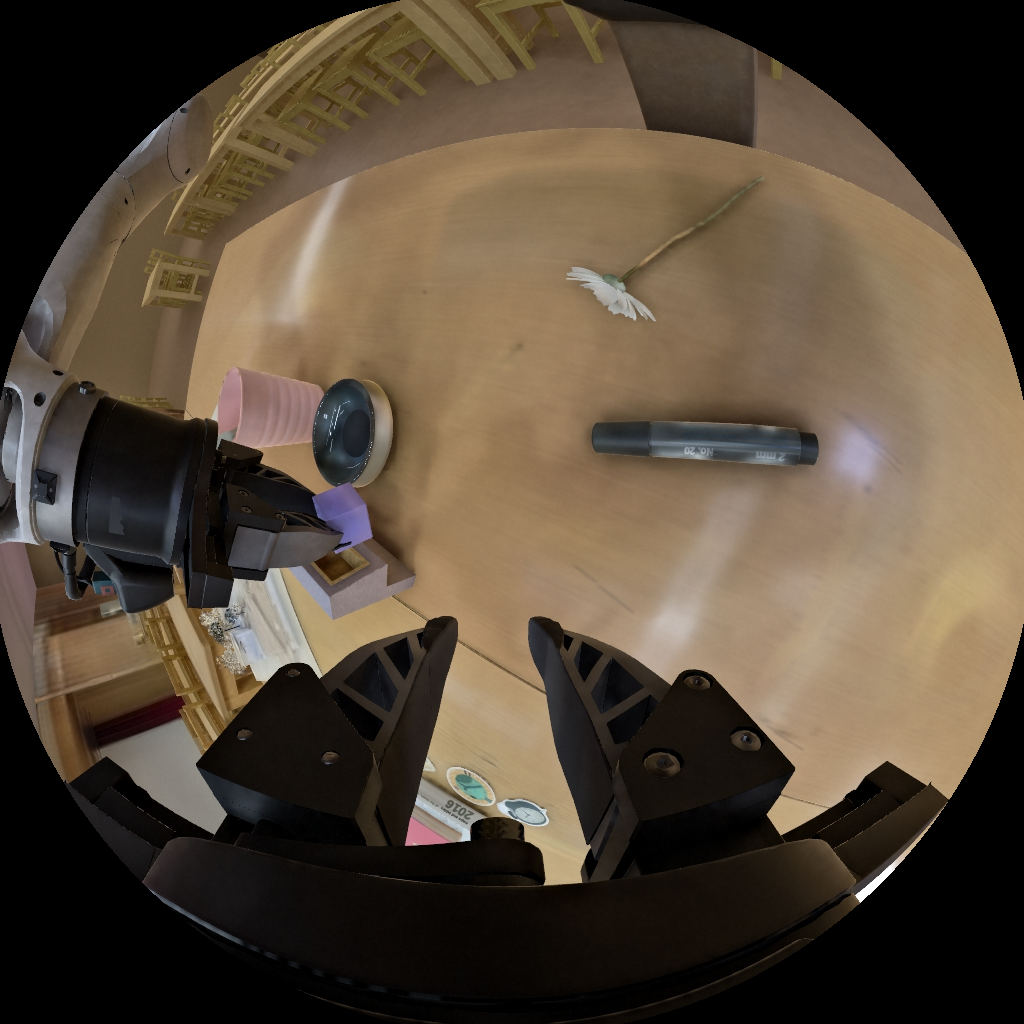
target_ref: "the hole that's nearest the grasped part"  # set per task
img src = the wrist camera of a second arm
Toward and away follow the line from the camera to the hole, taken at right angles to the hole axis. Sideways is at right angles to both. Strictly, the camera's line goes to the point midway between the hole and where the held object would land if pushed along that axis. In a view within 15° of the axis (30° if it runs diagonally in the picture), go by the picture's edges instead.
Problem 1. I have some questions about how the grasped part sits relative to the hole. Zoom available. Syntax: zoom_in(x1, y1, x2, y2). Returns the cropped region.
zoom_in(280, 470, 410, 600)
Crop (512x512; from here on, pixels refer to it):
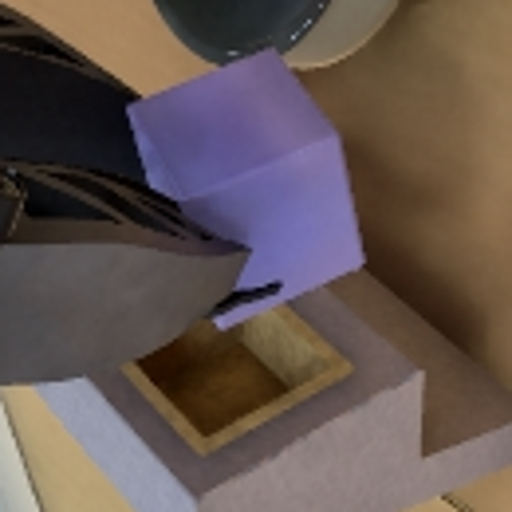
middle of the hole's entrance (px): x=222, y=353
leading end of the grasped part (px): x=261, y=248
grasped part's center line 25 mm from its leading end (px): x=233, y=136
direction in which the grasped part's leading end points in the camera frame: [-0.11, 0.76, 0.64]
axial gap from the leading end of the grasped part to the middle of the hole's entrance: 27.6 mm
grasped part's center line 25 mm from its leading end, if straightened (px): x=260, y=129
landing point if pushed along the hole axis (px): x=266, y=363
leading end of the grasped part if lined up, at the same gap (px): x=215, y=238

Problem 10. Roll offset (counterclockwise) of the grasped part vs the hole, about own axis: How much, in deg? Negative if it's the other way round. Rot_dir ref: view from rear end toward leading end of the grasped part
-13

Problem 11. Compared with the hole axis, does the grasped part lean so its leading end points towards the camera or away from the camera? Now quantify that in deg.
away, 2°

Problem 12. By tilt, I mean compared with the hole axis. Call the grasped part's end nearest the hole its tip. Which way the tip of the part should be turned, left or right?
It should be turned to the left.

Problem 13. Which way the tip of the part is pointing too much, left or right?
It points too much to the right.
